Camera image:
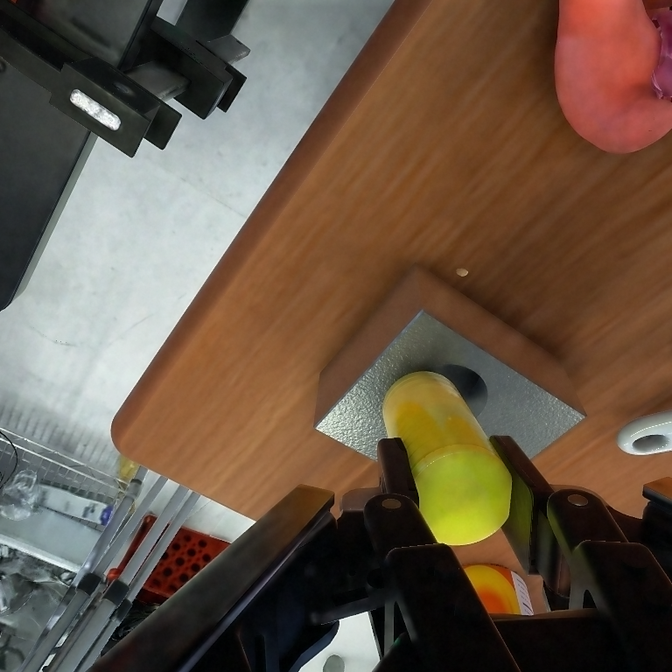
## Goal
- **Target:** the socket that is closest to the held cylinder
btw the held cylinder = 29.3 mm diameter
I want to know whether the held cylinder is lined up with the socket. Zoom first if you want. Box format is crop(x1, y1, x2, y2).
crop(250, 300, 610, 660)
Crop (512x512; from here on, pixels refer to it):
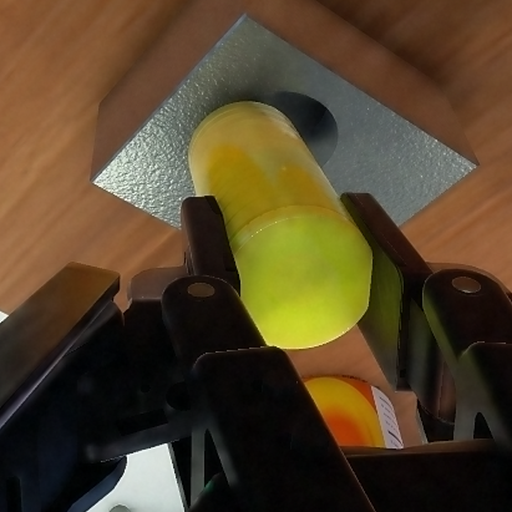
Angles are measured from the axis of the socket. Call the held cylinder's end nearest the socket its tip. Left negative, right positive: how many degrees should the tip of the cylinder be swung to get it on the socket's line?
8°
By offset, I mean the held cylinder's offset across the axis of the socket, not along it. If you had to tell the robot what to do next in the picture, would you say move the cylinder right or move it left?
I'd say move it right.
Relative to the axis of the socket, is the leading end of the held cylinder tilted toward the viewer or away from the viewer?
away
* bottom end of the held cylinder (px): (243, 153)
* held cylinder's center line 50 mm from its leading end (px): (288, 256)
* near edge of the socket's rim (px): (270, 92)
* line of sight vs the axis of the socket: 40 degrees
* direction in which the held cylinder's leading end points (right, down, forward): [-0.03, -0.28, 0.96]
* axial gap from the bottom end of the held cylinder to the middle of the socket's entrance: 5.2 mm
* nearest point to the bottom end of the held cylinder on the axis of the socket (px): (279, 152)
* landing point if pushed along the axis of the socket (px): (242, 140)
